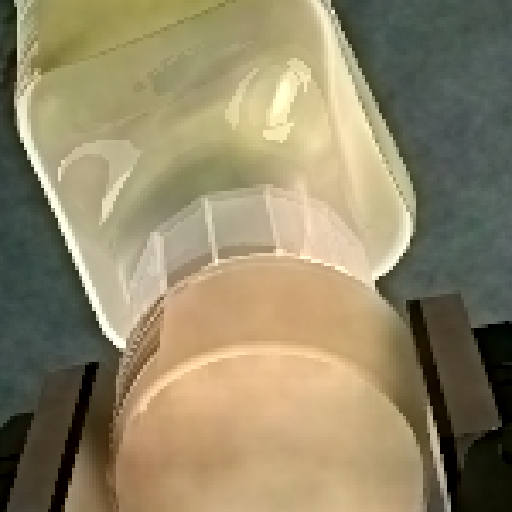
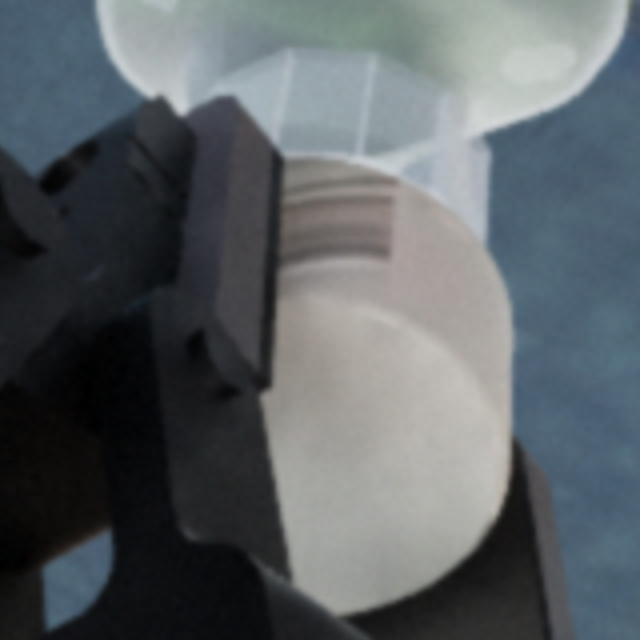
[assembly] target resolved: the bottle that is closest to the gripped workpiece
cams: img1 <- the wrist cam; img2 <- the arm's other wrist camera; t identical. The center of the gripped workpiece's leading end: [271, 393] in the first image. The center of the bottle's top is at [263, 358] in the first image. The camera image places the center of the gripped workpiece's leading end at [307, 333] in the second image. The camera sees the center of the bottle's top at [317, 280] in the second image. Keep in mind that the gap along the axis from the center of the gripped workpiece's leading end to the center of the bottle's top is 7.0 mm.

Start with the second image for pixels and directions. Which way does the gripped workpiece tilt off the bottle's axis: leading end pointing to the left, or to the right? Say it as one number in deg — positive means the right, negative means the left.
-1
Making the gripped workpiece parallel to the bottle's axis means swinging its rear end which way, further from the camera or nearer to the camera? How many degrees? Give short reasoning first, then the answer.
Leading end at [307, 333]
20 mm back along its center line: [290, 470]
If it were straight, that would be at [282, 495]
The difference has a component of 22.9 px nearer to the camera
At about 7.41 px/mm, that's 22.9 / 7.41 = 3.1 mm
Its rear end leans asin(3.1 / 20) = 9° that way, so its leading end points further from the camera
Answer: Further, 9°
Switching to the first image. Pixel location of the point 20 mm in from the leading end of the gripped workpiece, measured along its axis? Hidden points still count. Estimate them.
[269, 485]
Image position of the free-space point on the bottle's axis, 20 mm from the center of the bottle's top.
[281, 457]
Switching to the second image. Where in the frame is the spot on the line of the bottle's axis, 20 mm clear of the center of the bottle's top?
[293, 432]
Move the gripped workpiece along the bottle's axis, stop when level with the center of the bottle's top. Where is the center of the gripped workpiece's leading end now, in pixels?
[315, 282]
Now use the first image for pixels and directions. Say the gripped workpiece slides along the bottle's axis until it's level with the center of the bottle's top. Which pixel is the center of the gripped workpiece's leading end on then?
[264, 360]
